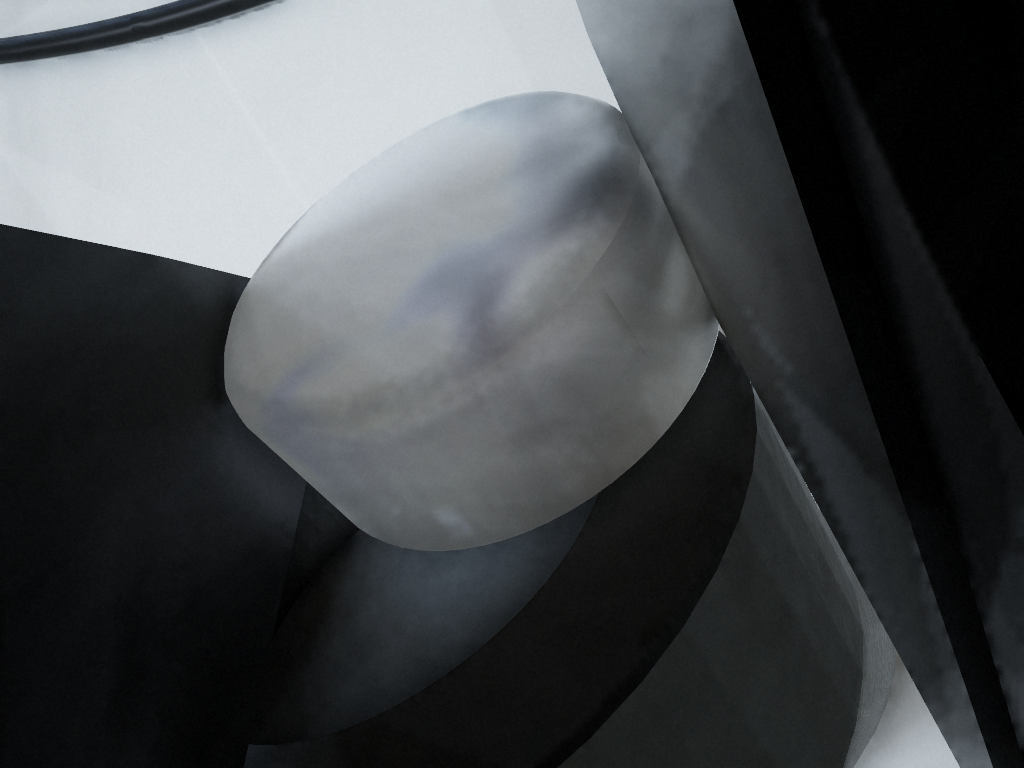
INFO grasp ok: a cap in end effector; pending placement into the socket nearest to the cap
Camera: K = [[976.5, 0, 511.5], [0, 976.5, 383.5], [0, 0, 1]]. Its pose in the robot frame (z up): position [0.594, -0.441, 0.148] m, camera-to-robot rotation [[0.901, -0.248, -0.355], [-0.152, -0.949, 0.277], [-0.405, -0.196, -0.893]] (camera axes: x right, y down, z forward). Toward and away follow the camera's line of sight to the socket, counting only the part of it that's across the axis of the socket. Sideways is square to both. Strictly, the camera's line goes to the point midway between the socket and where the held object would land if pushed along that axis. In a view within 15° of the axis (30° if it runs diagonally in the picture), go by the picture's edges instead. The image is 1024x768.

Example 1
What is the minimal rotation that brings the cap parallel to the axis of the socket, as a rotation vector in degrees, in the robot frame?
[-10, -2, 1]
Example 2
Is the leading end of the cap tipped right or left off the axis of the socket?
right
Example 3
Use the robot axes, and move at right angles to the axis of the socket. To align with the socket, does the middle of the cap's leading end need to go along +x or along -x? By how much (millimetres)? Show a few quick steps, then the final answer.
Move right ≈ -18.7 mm, along [0.84, 0.46, -0.29]
Move to the far side ≈ -0.4 mm, along [-0.54, 0.60, -0.60]
x: -18.7 × 0.84 + -0.4 × -0.54 = -15.5 mm
Answer: 15.5 mm -x
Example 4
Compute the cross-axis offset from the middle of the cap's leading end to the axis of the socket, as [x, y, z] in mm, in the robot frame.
[-15.5, -8.9, 5.7]
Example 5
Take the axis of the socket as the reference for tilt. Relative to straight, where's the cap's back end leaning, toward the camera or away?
It's leaning toward the camera.
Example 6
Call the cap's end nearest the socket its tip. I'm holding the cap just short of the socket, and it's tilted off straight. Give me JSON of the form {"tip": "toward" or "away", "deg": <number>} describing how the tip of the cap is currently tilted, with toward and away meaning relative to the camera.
{"tip": "away", "deg": 10}
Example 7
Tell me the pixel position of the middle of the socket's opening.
[386, 528]
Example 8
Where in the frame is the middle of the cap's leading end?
[512, 368]
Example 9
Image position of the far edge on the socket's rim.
[342, 438]
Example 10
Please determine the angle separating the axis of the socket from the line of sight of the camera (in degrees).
61
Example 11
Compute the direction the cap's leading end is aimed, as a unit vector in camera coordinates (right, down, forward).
[0.48, 0.64, 0.60]
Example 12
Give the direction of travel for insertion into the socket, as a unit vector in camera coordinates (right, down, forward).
[0.49, 0.74, 0.45]
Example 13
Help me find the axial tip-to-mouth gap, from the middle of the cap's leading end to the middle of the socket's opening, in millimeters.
5.6
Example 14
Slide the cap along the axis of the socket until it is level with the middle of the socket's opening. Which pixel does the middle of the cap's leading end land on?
[540, 411]
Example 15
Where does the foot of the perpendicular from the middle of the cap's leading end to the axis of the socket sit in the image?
[352, 488]
